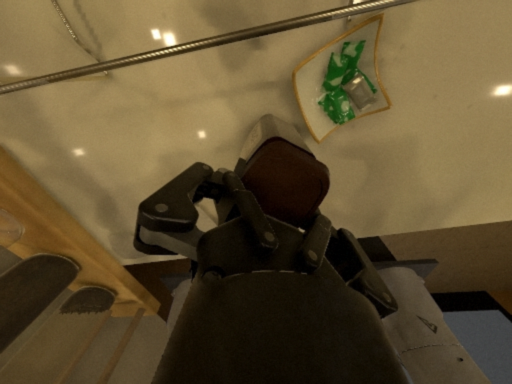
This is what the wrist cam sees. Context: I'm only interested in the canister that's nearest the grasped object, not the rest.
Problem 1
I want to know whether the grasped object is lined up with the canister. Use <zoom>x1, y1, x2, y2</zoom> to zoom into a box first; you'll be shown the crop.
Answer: <zoom>210, 90, 410, 290</zoom>
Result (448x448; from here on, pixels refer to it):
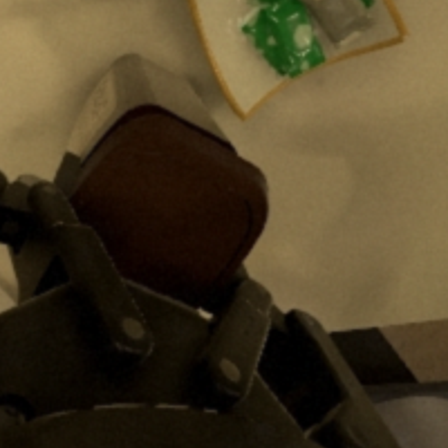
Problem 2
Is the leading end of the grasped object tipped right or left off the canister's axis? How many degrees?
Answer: Right, 7 deg
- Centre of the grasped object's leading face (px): (139, 241)
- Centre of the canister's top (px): (135, 215)
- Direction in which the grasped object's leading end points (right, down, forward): [0.12, -0.59, 0.80]
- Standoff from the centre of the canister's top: 18.2 mm
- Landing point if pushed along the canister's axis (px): (136, 216)
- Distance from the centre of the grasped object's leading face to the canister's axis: 0.6 mm
